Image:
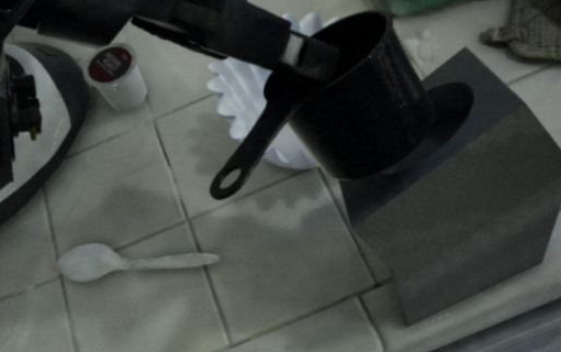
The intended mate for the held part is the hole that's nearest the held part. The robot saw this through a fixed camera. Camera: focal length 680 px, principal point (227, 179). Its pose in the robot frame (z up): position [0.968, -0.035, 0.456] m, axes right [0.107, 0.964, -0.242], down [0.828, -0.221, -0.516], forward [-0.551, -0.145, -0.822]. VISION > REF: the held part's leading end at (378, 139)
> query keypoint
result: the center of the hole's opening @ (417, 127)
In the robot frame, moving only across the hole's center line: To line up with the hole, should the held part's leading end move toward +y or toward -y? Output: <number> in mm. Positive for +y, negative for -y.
17
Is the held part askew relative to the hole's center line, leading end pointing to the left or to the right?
left
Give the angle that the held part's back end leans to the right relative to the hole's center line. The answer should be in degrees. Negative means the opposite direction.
8.3
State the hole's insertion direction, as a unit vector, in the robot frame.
[0.45, 0.46, -0.77]
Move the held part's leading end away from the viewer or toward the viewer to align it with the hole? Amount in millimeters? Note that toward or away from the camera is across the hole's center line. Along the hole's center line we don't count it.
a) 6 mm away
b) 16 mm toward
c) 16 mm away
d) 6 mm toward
c
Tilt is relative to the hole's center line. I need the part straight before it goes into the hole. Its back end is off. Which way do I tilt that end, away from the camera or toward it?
Away from the camera.
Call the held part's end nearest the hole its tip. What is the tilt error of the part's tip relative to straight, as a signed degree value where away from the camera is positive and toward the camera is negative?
+4.7°
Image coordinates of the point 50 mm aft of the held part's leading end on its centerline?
(334, 70)
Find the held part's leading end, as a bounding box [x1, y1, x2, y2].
[325, 100, 435, 182]
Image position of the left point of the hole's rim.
(368, 168)
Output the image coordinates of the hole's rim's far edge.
(399, 109)
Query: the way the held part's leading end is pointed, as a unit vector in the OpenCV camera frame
[0.56, 0.72, 0.42]
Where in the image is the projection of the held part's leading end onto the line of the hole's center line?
(399, 106)
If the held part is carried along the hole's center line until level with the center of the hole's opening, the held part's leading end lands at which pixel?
(396, 160)
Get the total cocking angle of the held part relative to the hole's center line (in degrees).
9.5 degrees
